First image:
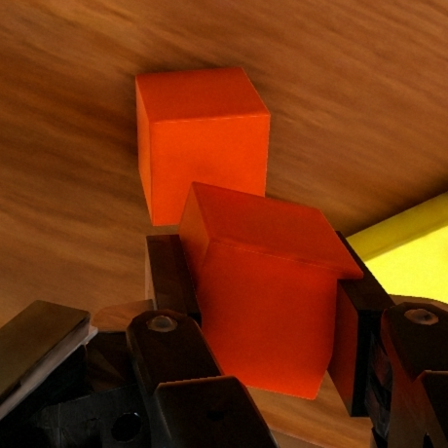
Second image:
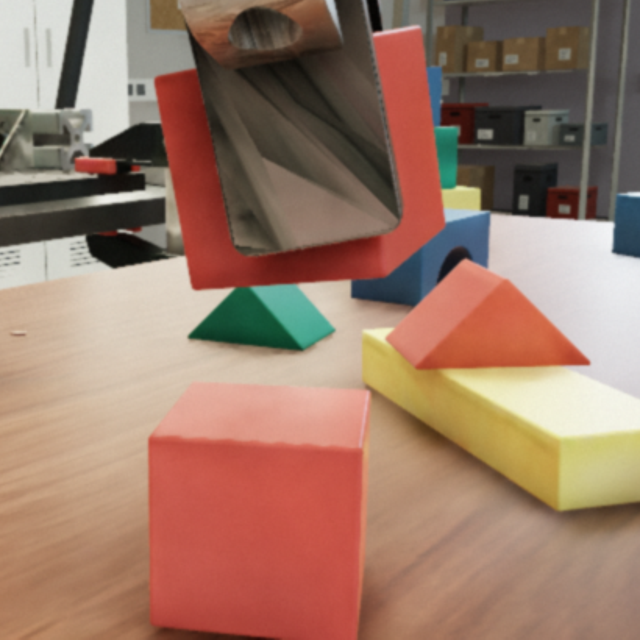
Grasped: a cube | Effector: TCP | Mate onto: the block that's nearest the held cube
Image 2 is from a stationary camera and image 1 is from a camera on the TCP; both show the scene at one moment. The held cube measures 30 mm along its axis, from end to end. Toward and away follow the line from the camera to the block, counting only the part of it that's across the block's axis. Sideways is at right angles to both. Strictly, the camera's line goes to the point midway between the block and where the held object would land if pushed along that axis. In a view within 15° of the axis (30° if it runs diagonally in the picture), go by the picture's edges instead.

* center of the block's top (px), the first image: (209, 172)
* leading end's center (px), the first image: (237, 252)
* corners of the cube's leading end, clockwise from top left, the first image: (191, 179), (321, 208), (280, 320), (157, 293)
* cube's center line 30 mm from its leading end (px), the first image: (264, 322)
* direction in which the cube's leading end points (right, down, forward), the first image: [0.03, -0.34, 0.94]
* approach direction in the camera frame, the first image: [-0.04, -0.48, 0.87]
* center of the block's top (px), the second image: (266, 410)
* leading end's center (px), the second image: (323, 259)
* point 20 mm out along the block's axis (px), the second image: (266, 279)
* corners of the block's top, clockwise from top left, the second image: (190, 379), (371, 388), (363, 449), (146, 436)
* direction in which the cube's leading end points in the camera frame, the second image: [0.19, 0.96, 0.21]
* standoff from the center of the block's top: 23 mm
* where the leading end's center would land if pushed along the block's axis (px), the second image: (321, 409)
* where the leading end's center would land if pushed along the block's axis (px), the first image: (217, 199)
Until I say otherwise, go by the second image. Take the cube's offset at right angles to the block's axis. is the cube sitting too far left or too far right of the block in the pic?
too far right
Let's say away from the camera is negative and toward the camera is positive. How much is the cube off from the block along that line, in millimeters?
-1 mm
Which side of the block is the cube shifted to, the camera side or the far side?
The far side, 1 mm.
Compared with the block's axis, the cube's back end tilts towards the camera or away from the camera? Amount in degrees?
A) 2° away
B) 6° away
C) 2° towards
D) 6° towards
C
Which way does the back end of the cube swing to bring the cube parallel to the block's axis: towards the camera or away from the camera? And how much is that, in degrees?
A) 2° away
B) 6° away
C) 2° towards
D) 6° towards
A
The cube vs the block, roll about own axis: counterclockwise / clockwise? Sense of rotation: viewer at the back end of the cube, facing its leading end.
clockwise
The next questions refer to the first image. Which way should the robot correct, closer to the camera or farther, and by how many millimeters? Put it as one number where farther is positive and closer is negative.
-8 mm
